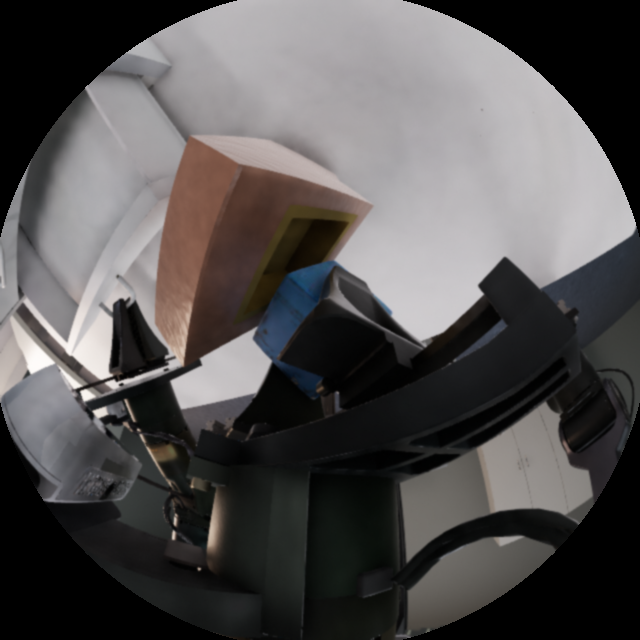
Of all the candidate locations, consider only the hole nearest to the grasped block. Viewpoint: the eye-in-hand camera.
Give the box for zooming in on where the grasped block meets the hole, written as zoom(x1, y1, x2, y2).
zoom(160, 130, 420, 390)
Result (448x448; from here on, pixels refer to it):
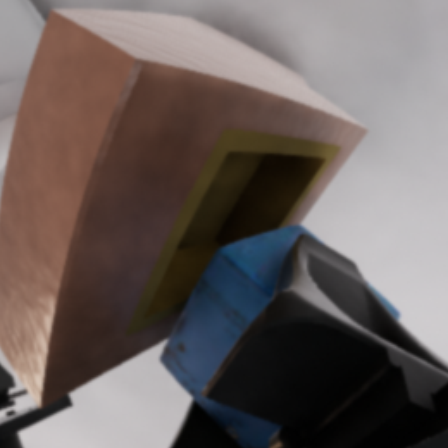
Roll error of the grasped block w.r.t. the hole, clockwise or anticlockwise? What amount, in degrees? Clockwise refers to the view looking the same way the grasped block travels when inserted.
0°
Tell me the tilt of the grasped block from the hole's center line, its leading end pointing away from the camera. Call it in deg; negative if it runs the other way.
0
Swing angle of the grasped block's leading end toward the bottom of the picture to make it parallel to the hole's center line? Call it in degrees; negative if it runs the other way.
-1
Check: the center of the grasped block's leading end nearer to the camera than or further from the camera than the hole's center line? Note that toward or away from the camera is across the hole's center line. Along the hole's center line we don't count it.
further
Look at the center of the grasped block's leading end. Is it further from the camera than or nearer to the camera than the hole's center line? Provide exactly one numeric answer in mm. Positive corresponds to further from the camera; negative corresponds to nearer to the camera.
21.8
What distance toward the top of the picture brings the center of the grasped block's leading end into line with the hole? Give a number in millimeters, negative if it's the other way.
15.5
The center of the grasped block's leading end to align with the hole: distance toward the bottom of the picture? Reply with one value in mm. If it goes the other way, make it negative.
-15.5
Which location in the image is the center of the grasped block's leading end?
(230, 287)
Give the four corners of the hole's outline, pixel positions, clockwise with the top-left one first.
(228, 150), (327, 158), (248, 272), (143, 319)
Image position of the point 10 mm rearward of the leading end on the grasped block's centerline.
(251, 306)
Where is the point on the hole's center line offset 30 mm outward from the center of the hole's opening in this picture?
(317, 299)
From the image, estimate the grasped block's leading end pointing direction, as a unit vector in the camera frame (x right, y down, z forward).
[-0.72, -0.68, 0.14]
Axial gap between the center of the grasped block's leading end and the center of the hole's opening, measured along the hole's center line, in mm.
3.4 mm
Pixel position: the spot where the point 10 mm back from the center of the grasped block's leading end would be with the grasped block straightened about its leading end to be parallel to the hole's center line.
(250, 307)
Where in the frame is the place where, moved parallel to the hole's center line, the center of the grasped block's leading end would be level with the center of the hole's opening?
(223, 280)
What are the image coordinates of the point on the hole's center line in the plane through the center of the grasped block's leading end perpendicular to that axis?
(249, 236)
